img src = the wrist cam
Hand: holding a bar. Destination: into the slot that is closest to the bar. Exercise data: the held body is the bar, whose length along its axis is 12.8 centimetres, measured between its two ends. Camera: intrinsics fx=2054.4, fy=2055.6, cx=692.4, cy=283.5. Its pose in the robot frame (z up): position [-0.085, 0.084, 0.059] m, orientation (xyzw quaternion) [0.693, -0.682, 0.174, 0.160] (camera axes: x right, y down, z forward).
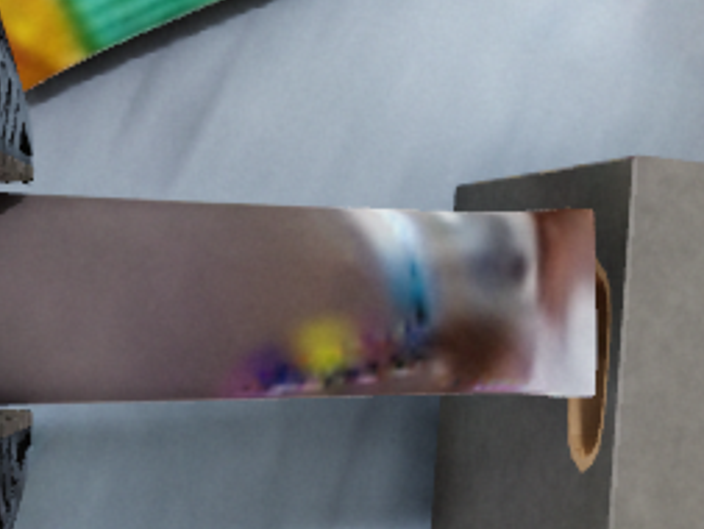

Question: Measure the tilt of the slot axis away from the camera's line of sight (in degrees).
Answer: 66

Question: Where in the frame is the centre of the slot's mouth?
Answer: [588, 365]

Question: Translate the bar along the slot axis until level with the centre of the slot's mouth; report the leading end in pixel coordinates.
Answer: [616, 304]

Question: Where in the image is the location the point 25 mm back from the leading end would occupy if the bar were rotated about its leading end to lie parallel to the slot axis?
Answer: [394, 285]

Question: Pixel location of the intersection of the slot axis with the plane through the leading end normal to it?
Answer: [567, 363]

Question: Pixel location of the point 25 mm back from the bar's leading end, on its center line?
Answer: [414, 301]

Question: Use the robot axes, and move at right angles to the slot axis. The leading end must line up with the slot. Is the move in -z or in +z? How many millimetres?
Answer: 6.7 mm -z

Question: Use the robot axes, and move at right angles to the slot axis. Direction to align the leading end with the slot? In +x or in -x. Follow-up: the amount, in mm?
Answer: 7.4 mm -x

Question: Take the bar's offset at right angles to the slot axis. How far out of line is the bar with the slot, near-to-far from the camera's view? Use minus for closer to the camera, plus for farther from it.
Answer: -6.5 mm

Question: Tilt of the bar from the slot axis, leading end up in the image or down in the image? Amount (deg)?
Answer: 4° up

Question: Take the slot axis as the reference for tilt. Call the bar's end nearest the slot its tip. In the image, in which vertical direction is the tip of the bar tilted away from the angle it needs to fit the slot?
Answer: Up

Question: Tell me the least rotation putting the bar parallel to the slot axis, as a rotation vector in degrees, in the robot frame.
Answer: [-12, 1, -4]

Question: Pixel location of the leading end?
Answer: [594, 302]

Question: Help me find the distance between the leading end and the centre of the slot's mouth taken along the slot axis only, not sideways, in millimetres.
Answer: 2.8

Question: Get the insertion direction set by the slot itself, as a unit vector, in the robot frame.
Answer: [-0.06, -1.00, 0.00]

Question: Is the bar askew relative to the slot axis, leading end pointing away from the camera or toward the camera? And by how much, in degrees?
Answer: 12° away

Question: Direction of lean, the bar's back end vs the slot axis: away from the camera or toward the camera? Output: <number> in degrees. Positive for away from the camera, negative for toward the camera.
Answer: -12
